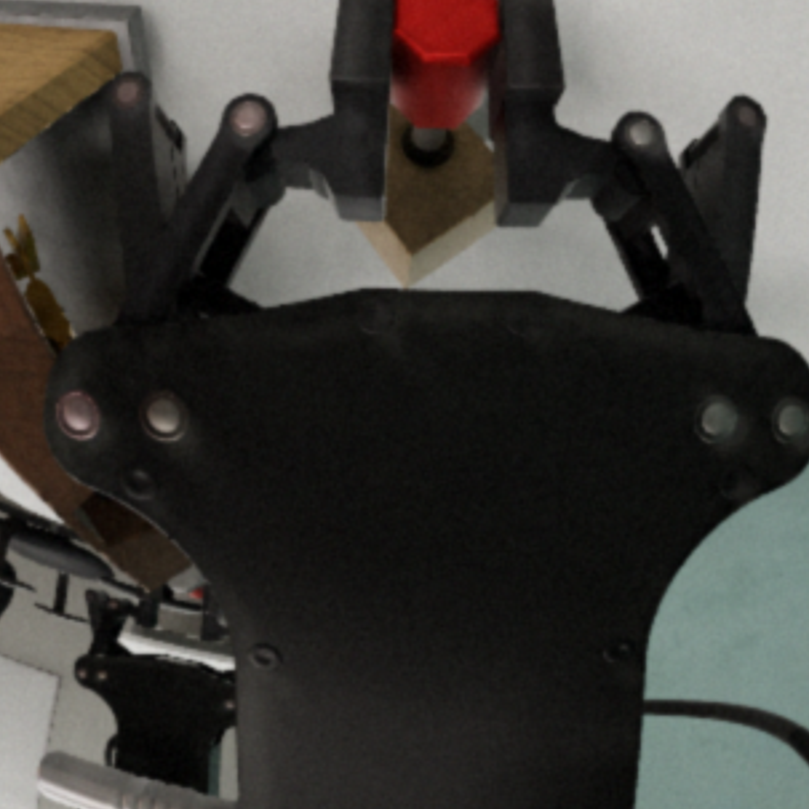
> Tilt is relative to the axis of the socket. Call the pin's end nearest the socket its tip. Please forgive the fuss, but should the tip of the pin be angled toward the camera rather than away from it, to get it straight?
Yes
